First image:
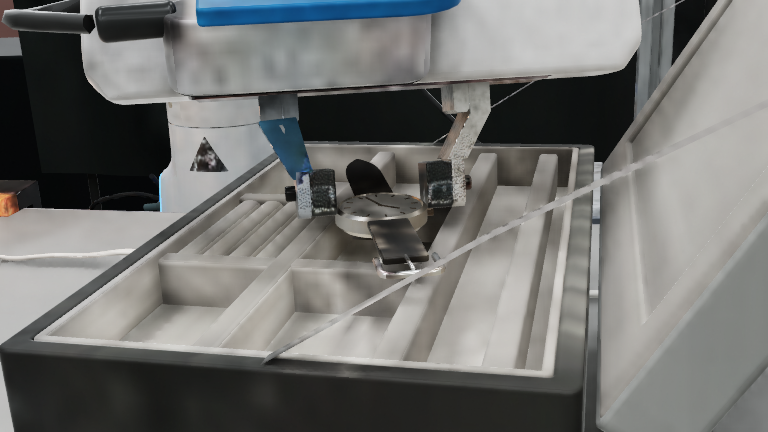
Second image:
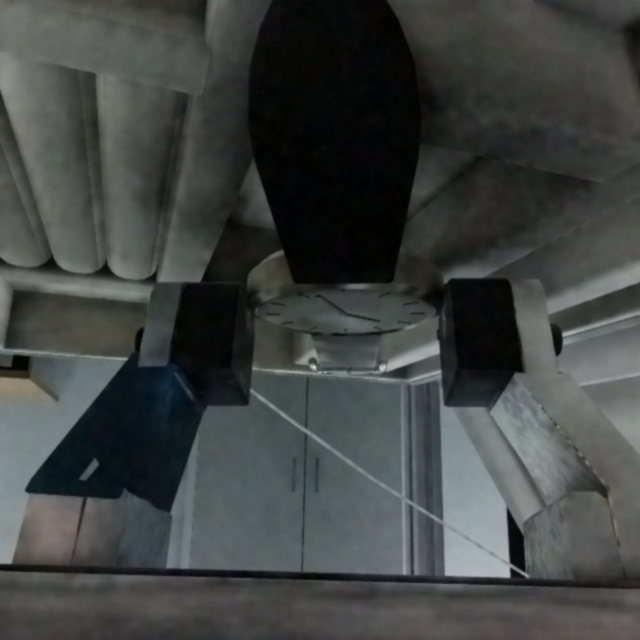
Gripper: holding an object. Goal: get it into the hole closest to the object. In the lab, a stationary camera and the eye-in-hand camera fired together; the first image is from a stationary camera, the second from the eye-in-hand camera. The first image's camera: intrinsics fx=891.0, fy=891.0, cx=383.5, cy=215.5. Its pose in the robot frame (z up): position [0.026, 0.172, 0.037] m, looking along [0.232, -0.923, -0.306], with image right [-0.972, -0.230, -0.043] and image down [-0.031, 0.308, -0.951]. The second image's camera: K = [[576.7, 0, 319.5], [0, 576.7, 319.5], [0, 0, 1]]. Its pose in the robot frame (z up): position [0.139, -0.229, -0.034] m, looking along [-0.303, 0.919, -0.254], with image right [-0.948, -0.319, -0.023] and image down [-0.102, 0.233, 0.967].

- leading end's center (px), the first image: (381, 224)
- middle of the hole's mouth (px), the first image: (381, 229)
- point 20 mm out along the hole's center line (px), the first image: (379, 178)
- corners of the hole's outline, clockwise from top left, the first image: (349, 201), (453, 204), (421, 263), (298, 258)
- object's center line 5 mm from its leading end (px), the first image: (381, 212)
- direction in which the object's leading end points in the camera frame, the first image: [0.03, 0.95, 0.31]
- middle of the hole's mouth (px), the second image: (347, 250)
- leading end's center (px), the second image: (344, 273)
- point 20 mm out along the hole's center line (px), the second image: (346, 362)
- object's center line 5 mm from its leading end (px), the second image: (344, 299)
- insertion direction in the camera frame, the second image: [0.02, -0.97, 0.25]
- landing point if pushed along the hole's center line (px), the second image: (345, 257)
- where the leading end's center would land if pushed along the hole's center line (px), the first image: (381, 232)
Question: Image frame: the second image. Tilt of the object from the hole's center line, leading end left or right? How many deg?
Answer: left, 1°
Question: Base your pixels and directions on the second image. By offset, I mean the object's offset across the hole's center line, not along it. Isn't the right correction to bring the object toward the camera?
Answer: Yes
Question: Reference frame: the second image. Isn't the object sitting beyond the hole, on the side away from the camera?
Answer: Yes
